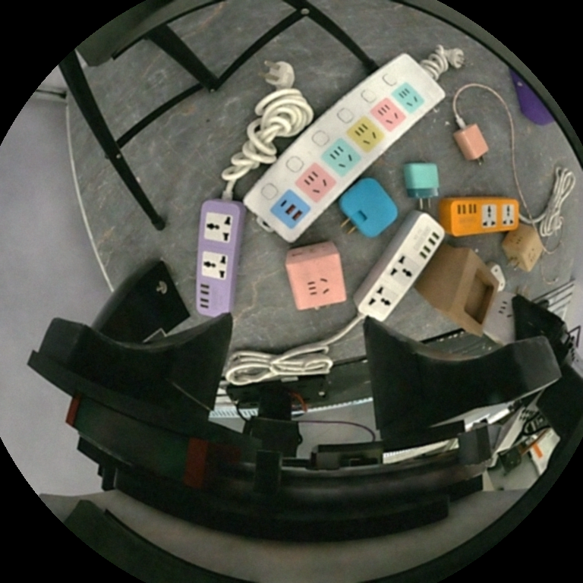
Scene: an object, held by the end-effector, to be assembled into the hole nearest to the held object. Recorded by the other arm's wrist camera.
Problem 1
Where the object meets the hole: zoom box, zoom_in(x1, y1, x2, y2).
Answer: zoom_in(380, 230, 540, 390)
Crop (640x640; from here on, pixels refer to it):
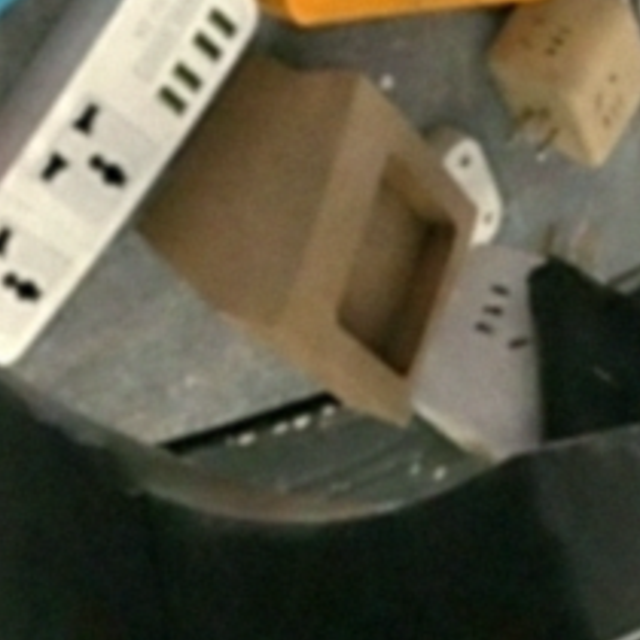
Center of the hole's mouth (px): [401, 270]
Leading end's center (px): [463, 344]
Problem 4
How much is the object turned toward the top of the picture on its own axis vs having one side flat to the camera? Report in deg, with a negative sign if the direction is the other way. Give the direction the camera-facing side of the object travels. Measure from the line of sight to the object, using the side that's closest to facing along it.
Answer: 11
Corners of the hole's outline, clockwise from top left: [388, 146], [459, 226], [406, 383], [330, 320]
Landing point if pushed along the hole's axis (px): [411, 331]
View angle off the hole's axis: 57°
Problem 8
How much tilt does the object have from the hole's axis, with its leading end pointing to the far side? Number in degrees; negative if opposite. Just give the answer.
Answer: 2
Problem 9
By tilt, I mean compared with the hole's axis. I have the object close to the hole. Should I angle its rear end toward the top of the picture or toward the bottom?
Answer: Top
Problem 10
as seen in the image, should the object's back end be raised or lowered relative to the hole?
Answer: it should be raised.
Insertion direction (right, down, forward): [-0.15, -0.13, 0.98]
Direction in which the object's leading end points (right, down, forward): [-0.11, -0.19, 0.97]
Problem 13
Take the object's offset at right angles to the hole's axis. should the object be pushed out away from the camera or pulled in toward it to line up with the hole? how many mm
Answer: pulled in toward the camera, 16 mm
